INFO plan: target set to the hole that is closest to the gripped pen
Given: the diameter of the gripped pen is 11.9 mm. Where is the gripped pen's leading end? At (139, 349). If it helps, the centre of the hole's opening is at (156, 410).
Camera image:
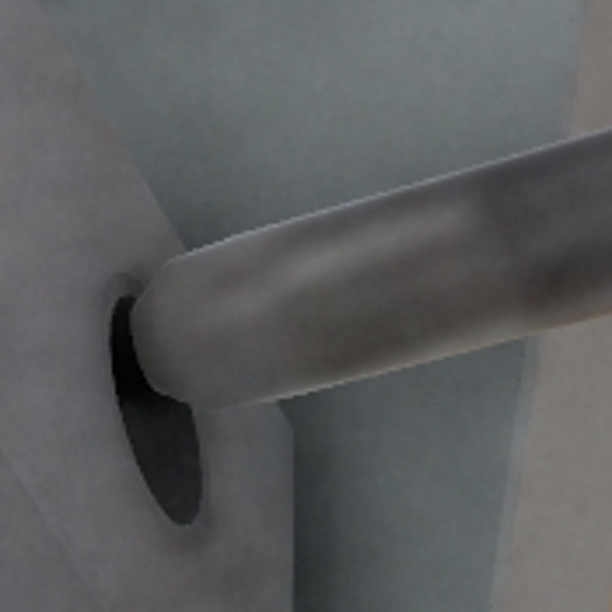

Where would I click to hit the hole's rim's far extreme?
(189, 400)
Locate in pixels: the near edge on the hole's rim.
(121, 420)
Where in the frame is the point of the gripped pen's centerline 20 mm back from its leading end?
(423, 272)
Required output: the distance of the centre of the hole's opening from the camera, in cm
51.4 cm
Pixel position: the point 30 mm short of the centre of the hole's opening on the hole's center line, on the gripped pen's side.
(581, 293)
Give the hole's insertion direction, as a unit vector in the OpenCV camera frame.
[-0.94, 0.26, 0.23]
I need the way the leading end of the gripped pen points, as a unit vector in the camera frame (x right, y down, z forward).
[-0.94, 0.26, 0.23]
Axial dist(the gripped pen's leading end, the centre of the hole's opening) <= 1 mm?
Yes
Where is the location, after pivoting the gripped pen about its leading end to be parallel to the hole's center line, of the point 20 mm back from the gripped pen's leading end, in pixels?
(423, 271)
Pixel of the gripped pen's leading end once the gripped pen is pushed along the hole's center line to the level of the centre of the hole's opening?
(130, 352)
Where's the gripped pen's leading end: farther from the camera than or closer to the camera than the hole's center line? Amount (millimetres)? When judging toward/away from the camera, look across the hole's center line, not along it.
2.2 mm closer
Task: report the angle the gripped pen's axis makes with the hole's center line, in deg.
0.4
